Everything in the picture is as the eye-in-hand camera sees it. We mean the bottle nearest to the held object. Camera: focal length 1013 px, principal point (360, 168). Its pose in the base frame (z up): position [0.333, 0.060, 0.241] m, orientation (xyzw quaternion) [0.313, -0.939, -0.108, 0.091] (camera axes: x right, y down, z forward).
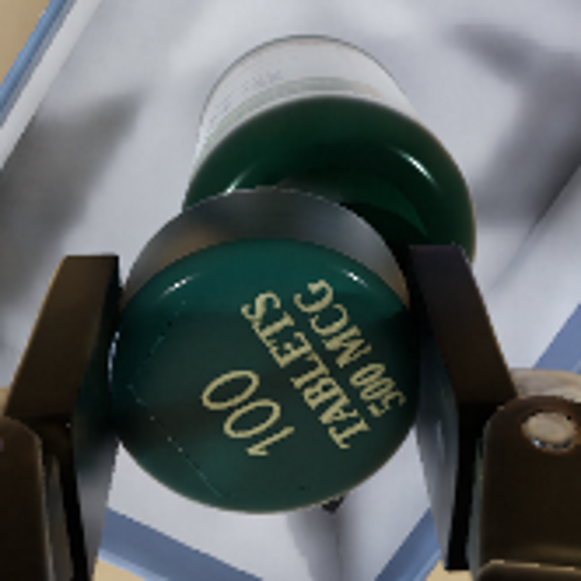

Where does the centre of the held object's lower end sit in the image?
(266, 317)

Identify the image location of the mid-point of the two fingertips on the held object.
(266, 312)

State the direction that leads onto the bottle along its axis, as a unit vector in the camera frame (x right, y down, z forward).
[-0.10, -0.26, 0.96]

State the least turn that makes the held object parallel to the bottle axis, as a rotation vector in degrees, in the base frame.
[6, 3, 0]

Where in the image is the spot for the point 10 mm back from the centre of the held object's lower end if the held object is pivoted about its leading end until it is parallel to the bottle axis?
(267, 349)

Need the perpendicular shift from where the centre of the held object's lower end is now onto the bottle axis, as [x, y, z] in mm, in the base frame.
[-9.1, -6.3, 0.0]

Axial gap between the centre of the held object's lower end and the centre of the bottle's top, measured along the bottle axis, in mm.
4.7 mm

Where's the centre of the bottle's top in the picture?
(343, 305)

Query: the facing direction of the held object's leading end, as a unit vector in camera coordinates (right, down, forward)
[-0.08, -0.37, 0.92]

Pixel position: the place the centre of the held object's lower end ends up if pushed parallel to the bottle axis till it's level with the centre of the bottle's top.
(265, 304)

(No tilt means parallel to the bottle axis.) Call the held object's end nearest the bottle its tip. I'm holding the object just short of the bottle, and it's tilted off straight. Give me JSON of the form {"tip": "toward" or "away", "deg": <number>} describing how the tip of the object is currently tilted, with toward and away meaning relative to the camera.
{"tip": "toward", "deg": 6}

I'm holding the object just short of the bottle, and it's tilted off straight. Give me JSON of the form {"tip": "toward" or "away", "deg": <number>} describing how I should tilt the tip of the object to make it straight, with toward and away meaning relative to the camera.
{"tip": "away", "deg": 6}

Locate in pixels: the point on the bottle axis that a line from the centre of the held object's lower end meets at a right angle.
(346, 318)

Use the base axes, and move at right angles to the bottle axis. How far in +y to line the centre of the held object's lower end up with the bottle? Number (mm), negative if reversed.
-6.3

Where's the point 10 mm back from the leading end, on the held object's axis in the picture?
(266, 357)

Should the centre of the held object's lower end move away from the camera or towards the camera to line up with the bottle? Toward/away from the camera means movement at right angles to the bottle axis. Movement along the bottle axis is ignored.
away

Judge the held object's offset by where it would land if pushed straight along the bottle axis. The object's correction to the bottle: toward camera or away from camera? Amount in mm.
Away from camera, 1.7 mm.

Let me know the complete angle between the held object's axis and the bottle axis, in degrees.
7
